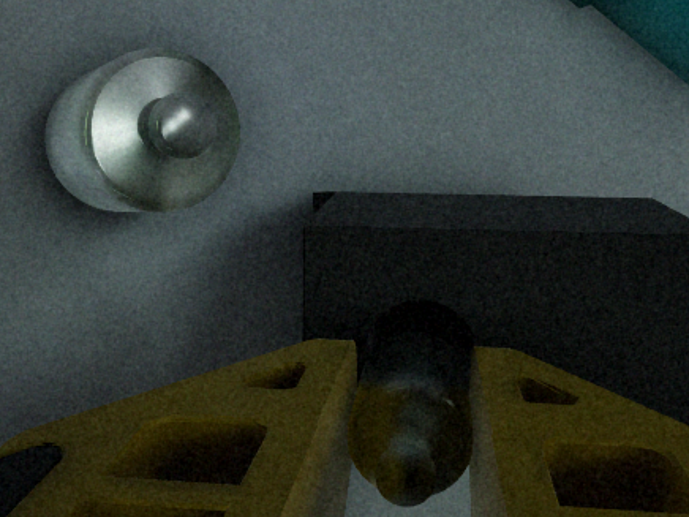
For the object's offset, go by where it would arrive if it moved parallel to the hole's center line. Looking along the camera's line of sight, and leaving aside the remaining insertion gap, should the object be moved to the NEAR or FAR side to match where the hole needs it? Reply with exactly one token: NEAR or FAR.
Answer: NEAR

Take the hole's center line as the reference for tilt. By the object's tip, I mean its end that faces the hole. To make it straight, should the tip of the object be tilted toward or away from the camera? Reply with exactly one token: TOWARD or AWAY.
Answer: AWAY
